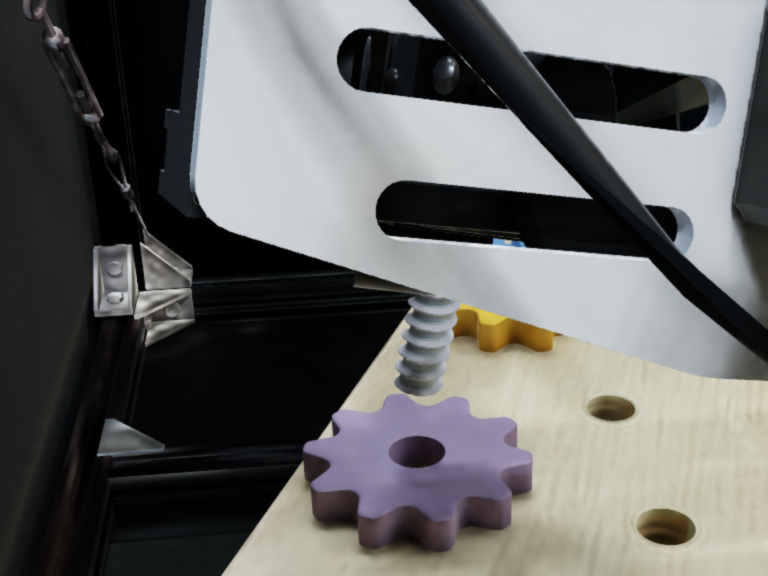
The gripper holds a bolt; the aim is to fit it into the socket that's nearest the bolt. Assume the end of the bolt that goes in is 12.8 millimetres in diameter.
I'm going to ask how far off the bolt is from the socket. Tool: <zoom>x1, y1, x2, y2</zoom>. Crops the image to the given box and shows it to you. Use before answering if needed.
<zoom>220, 260, 520, 560</zoom>
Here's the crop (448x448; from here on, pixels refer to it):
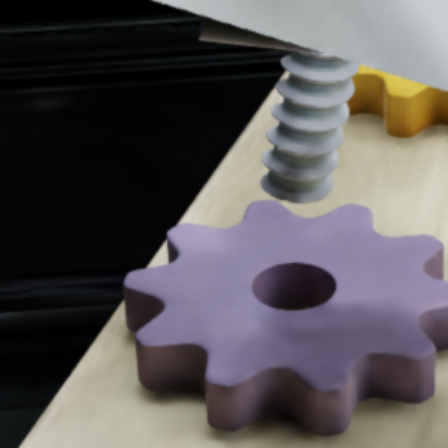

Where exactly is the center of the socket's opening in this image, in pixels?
[293, 285]

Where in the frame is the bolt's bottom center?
[294, 189]

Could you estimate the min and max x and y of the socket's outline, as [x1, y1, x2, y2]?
[252, 262, 335, 309]

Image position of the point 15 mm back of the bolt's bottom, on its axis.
[313, 101]

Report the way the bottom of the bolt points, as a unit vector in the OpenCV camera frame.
[-0.17, 0.90, 0.40]

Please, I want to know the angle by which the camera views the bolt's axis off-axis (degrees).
62

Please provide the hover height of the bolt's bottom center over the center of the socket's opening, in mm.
19.9

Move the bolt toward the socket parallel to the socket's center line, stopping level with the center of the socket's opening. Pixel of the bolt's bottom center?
[297, 299]

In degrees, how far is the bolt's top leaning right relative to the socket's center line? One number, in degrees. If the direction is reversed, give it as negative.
+12

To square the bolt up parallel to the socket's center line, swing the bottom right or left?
Right

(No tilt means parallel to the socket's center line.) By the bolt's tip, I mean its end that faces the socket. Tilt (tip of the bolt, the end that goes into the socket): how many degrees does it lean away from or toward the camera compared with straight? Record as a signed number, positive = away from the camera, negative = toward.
-2°

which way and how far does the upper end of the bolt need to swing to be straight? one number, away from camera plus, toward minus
-2°

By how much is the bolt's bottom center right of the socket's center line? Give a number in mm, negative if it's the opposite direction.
+0.5

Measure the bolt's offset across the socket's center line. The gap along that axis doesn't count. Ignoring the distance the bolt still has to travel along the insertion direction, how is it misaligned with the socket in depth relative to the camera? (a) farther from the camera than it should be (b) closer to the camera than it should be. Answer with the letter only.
b

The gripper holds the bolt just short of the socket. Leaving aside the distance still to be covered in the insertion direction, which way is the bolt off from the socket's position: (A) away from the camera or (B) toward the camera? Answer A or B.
B

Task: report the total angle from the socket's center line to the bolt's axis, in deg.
12
